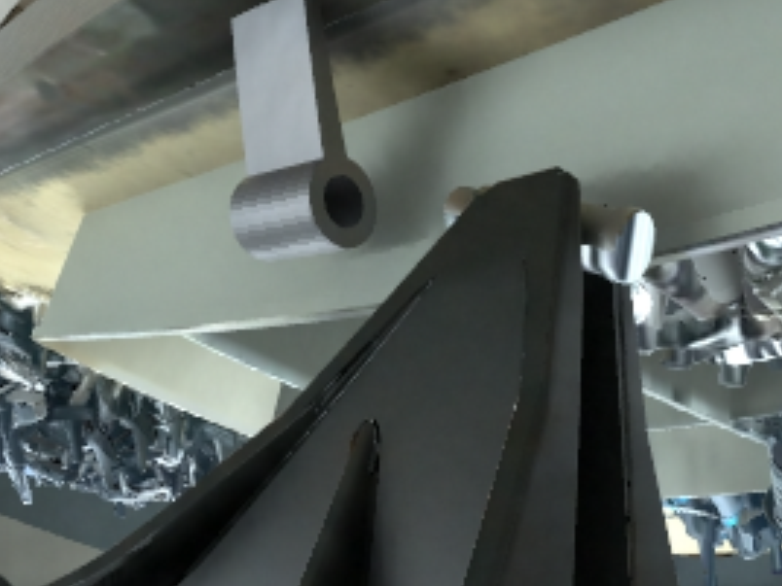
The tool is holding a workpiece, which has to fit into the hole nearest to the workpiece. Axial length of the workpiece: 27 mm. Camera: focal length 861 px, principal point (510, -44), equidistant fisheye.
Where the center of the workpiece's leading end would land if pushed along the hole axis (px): (318, 235)
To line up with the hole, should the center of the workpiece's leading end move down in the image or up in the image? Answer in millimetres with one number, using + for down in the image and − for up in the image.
-4.3
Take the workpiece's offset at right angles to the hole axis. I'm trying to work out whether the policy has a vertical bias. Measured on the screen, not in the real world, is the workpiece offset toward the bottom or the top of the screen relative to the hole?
Bottom
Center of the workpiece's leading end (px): (457, 209)
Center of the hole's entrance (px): (344, 201)
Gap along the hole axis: 26.8 mm
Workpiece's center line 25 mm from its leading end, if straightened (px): (627, 172)
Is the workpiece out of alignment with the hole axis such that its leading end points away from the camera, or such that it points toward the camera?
Away
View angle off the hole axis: 45.8°
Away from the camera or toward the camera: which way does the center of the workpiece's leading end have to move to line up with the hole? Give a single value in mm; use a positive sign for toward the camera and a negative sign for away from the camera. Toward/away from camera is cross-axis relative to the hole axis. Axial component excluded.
-7.0
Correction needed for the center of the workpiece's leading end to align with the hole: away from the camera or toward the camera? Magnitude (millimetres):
Away, 7.0 mm
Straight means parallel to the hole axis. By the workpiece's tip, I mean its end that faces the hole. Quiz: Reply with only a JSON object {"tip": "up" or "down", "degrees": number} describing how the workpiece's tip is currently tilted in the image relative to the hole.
{"tip": "up", "degrees": 18.3}
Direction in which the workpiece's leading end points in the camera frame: [-0.78, 0.02, 0.63]
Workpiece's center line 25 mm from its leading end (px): (621, 243)
